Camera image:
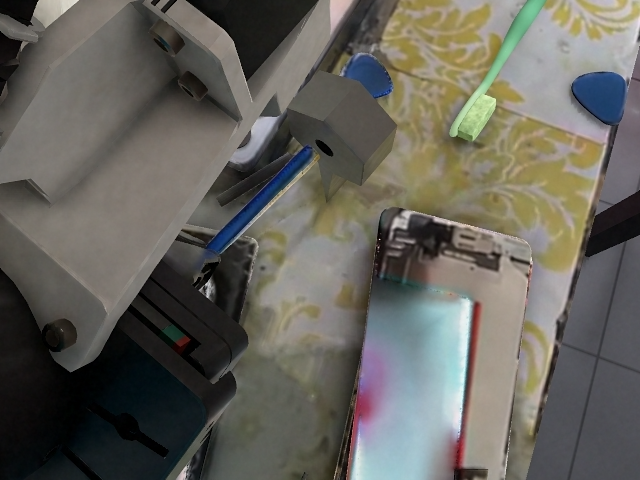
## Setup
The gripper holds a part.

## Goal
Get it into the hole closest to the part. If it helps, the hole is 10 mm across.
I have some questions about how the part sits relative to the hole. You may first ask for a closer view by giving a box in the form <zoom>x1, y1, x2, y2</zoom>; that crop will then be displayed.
<zoom>260, 80, 370, 190</zoom>
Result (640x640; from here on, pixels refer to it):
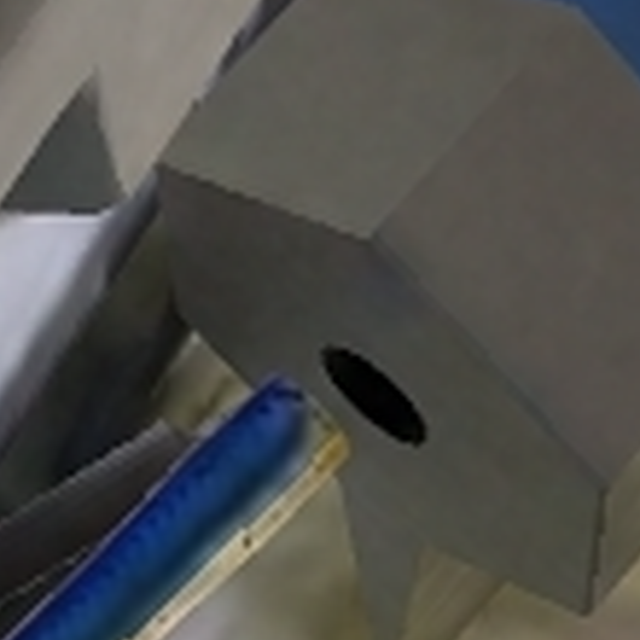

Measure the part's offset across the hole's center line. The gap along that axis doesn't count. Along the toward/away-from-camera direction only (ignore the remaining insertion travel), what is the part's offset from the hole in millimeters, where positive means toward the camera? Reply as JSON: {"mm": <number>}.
{"mm": 2.0}

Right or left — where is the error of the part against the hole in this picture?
Left

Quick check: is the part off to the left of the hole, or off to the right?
It's off to the left.

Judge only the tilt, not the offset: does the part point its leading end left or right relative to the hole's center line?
Right
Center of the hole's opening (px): (374, 396)
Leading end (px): (308, 416)
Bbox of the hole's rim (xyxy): [321, 346, 427, 445]
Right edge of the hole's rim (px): (425, 443)
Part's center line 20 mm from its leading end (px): (114, 607)
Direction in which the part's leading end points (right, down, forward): [0.68, -0.70, 0.20]
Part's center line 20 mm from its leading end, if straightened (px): (126, 618)
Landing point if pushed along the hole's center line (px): (354, 365)
